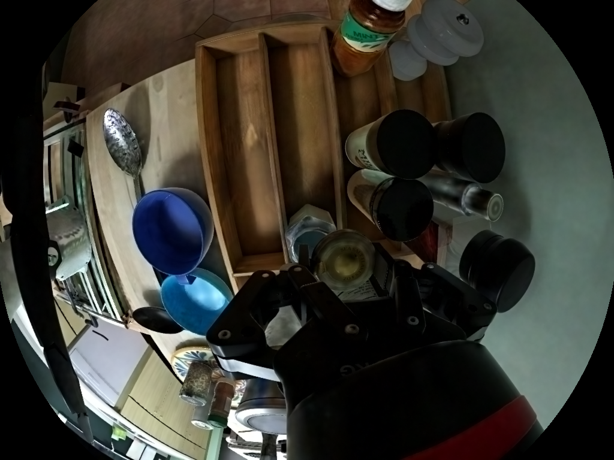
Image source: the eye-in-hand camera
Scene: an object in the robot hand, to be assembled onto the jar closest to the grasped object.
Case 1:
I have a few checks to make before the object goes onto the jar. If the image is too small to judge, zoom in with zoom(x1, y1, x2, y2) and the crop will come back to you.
zoom(230, 160, 420, 350)
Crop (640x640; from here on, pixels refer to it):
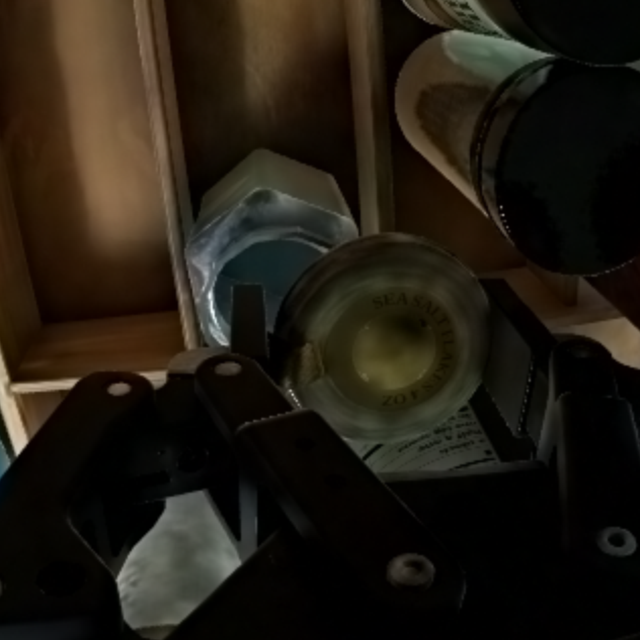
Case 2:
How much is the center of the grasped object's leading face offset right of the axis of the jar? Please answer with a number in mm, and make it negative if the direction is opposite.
21.1
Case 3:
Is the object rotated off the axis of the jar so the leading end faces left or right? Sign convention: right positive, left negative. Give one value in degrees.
-1
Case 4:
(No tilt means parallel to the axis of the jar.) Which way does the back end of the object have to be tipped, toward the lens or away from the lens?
Away from the lens
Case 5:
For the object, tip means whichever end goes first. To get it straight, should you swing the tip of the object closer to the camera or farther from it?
closer
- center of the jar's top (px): (284, 312)
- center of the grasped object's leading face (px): (383, 338)
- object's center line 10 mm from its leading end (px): (392, 357)
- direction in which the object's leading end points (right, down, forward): [-0.04, -0.27, 0.96]
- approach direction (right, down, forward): [-0.04, -0.33, 0.94]
